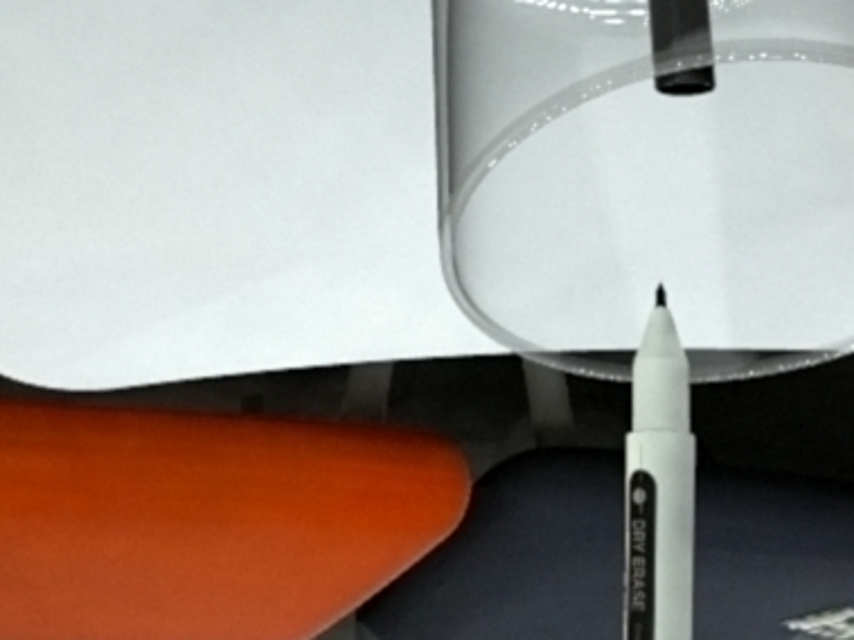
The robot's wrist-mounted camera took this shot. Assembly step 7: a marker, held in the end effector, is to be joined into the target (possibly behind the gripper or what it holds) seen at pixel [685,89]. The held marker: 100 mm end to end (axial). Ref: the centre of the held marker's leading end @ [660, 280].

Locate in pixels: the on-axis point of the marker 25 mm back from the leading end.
[661, 430]
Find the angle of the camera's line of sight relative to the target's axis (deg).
75
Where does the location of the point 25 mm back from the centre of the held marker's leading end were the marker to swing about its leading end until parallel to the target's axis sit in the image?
[668, 431]
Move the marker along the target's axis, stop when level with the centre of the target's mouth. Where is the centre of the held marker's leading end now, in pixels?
[646, 82]
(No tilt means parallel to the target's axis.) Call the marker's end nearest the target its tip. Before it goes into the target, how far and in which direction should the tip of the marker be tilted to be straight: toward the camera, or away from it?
12° toward the camera
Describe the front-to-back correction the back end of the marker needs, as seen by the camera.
Leaning away from the camera
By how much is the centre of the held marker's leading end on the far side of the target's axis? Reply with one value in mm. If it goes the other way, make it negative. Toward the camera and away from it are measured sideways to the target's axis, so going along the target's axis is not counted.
-6.2
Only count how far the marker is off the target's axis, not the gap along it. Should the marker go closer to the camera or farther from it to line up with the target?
Farther
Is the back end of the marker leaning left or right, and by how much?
Left, 3°
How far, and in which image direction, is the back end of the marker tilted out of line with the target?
3° to the left
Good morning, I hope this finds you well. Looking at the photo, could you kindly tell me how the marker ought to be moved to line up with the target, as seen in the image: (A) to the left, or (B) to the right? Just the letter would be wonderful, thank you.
B
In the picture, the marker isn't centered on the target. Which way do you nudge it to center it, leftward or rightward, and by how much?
Rightward, 6.3 mm
